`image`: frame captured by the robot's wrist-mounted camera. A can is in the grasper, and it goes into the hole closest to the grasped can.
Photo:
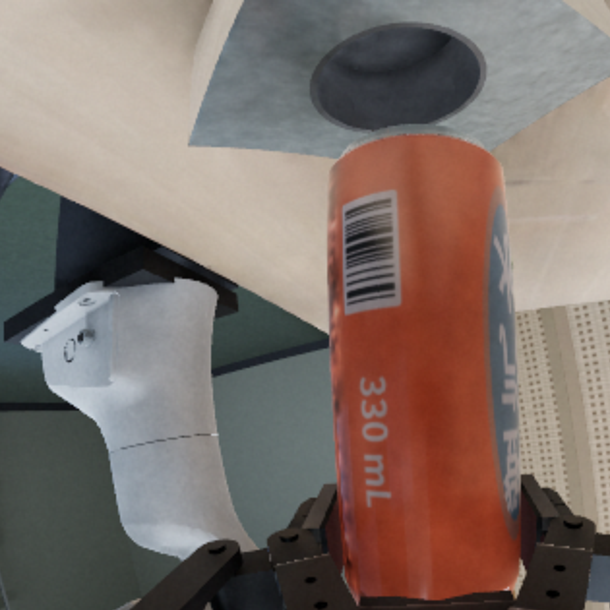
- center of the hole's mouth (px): [399, 84]
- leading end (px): [414, 161]
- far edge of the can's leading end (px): [421, 190]
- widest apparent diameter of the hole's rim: 165 px
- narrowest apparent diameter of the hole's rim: 100 px
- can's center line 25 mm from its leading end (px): [417, 228]
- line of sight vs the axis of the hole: 47 degrees
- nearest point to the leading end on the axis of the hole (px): [415, 159]
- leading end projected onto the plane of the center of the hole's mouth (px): [397, 85]
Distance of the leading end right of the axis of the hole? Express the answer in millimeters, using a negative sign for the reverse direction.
-0.6
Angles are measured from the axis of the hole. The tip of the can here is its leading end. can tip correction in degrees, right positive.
-7
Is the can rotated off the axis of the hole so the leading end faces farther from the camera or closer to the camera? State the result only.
closer
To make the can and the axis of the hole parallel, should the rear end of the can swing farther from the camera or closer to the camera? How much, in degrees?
4 degrees closer
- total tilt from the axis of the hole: 8 degrees
